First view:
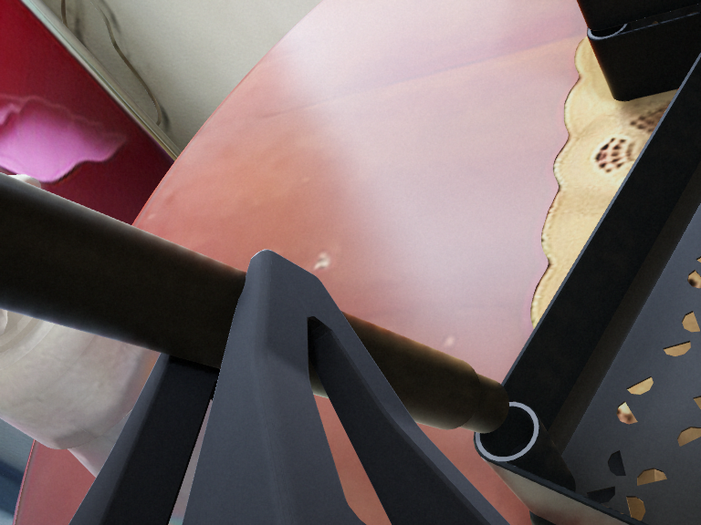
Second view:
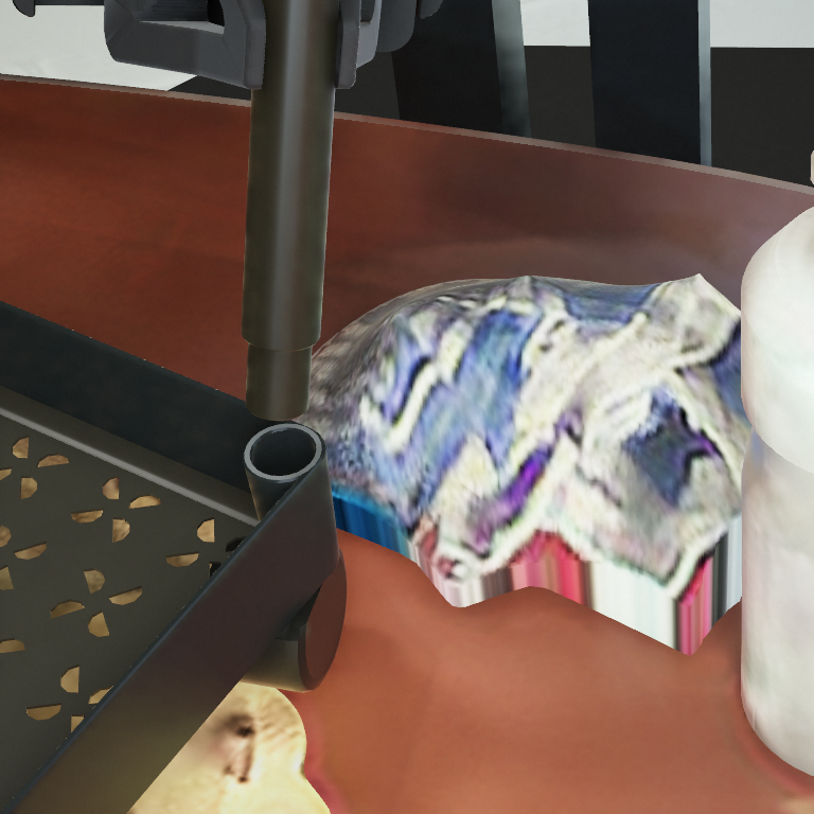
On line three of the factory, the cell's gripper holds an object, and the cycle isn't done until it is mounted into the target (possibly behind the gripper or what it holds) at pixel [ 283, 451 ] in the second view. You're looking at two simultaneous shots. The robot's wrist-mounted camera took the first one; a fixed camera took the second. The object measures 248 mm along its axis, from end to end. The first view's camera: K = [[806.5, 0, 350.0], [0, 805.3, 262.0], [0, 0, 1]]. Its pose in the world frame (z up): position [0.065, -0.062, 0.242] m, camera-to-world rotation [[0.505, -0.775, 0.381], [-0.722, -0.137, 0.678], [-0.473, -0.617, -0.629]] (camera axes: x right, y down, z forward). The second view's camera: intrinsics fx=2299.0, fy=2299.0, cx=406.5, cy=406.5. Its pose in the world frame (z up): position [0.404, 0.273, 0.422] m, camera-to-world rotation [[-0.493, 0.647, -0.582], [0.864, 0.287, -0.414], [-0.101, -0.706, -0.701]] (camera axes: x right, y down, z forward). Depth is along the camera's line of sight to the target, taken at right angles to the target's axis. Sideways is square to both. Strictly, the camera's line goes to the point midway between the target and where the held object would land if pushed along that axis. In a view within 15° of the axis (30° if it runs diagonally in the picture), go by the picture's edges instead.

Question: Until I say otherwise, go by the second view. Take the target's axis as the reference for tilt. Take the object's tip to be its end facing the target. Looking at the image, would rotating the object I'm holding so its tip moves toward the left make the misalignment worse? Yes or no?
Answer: Yes
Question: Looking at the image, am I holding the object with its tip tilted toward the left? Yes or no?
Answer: Yes
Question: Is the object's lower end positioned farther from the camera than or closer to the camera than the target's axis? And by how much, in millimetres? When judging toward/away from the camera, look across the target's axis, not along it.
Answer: Farther, 0.1 mm
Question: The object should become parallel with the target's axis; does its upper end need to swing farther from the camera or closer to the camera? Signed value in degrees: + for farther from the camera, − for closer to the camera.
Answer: -17
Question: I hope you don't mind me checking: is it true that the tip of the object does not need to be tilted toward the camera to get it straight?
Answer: Yes
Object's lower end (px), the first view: (485, 406)
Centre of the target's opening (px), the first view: (506, 431)
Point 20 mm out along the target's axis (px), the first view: (477, 391)
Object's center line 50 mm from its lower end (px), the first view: (364, 365)
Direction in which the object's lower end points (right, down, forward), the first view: [0.61, 0.30, 0.73]
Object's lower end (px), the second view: (276, 407)
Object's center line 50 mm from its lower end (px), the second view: (288, 189)
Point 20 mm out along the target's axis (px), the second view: (270, 386)
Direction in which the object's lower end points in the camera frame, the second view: [-0.07, 0.90, 0.44]
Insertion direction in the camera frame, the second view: [0.10, 0.71, 0.70]
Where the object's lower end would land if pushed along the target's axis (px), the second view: (285, 450)
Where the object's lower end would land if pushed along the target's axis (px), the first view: (504, 432)
